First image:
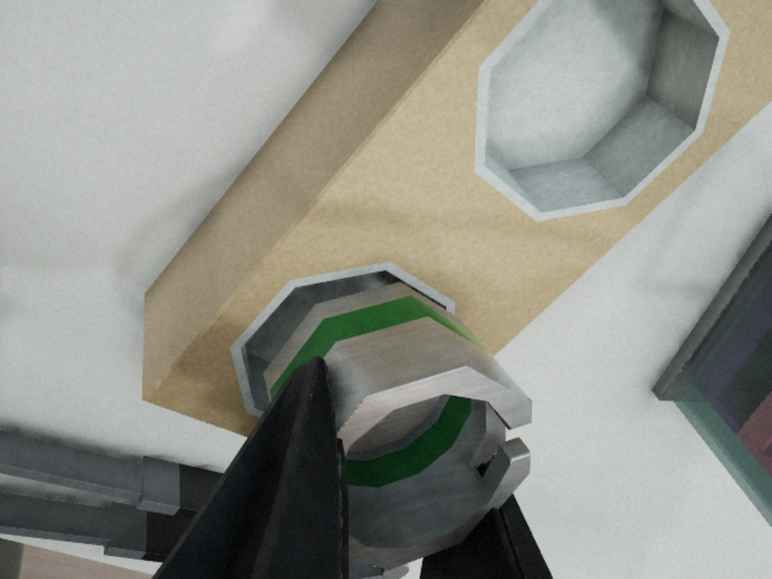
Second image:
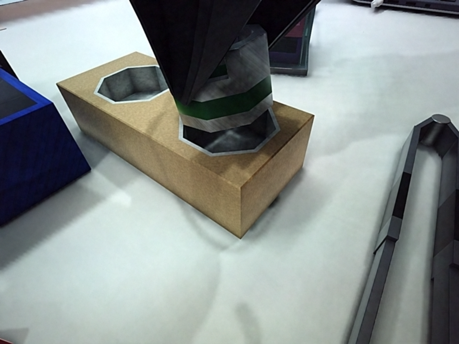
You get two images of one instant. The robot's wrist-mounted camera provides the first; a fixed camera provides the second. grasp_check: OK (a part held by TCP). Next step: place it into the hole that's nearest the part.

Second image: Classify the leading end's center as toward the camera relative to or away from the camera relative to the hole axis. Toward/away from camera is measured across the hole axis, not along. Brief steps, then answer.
The second image: leading end at (226, 106), hole at (227, 122)
The first image: leading end at (368, 377), hole at (349, 358)
Let g be the gap along the axis, d the offset away from the second image's camera, and s the offset to the right in the second image
s ≈ -0.5 mm
In the second image it looks 7.3 mm out along the axis: 0.82 g + 0.57 d = 7.3
In the first image it looks 2.6 mm across the axis (right is positive): 0.98 d - 0.22 s = 2.6
Solving: g = 7.1 mm, d = 2.5 mm
Answer: Away
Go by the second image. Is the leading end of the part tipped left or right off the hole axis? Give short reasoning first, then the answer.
Leading end at (226, 106)
10 mm back along its center line: (221, 86)
If it were straight, that would be at (225, 87)
The difference has a component of 3.5 px left
At about 2.23 px/mm, that's 3.5 / 2.23 = 1.6 mm
Its rear end leans asin(1.6 / 10) = 9° that way, so its leading end points right
Answer: Right
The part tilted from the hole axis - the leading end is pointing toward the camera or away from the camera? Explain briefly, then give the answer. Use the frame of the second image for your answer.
Leading end at (226, 106)
10 mm back along its center line: (221, 86)
If it were straight, that would be at (225, 87)
The difference has a component of 1.0 px away from the camera
At about 1.08 px/mm, that's 1.0 / 1.08 = 0.9 mm
Its rear end leans asin(0.9 / 10) = 5° that way, so its leading end points toward the camera
Answer: Toward
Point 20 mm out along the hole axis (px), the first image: (371, 428)
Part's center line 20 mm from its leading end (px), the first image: (403, 438)
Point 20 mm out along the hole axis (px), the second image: (226, 83)
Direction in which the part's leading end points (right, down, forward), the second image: [0.19, 0.75, 0.64]
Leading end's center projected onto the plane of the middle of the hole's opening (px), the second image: (226, 119)
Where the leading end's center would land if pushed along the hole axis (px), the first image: (361, 354)
